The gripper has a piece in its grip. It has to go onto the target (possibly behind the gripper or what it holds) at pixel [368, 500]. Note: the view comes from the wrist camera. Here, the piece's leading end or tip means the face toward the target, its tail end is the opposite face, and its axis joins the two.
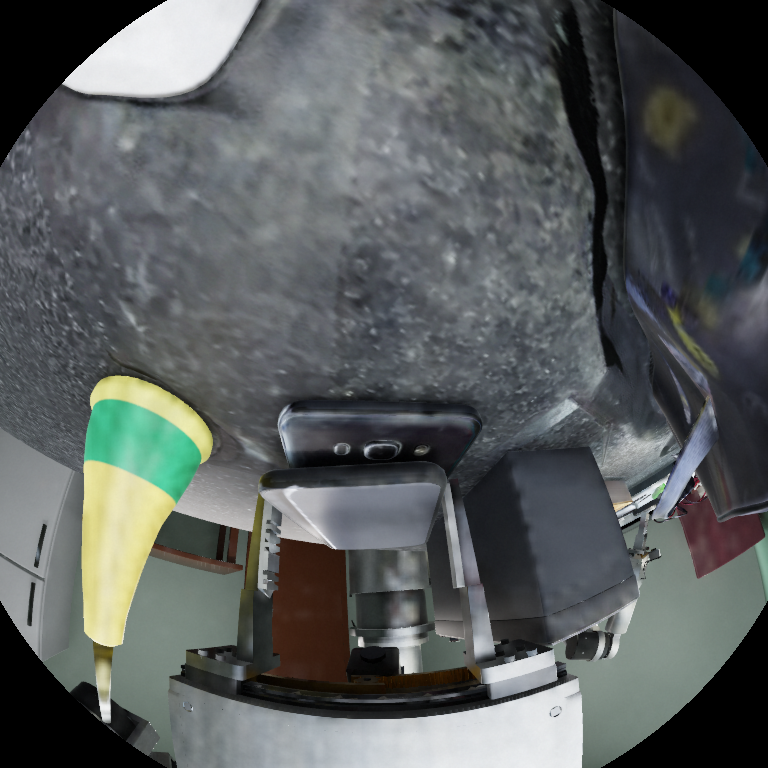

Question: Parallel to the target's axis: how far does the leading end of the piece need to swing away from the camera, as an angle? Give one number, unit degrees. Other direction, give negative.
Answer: 2
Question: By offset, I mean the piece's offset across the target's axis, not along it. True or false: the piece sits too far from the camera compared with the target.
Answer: True
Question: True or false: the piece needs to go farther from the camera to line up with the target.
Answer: False
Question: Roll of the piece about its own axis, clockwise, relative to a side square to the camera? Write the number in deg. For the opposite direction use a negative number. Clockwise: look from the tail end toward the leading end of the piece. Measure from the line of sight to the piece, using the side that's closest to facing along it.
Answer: -6
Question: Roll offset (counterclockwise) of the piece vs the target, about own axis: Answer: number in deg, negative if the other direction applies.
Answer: 12
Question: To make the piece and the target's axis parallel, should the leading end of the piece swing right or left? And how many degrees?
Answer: Left, 1 degree
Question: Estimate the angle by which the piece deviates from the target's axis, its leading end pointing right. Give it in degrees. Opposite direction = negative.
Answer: 1
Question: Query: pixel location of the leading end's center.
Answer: x=367, y=514
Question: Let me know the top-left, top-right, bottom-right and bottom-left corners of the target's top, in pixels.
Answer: x=278, y=419, x=487, y=423, x=407, y=531, x=311, y=532
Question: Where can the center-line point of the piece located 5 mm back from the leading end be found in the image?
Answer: x=368, y=523
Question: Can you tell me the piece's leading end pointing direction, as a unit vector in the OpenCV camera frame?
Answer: [-0.05, -0.77, 0.64]
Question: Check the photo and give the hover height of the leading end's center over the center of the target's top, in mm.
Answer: 4.0 mm
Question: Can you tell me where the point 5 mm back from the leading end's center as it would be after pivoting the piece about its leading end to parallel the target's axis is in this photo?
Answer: x=368, y=523
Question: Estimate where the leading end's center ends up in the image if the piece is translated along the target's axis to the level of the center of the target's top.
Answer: x=367, y=508
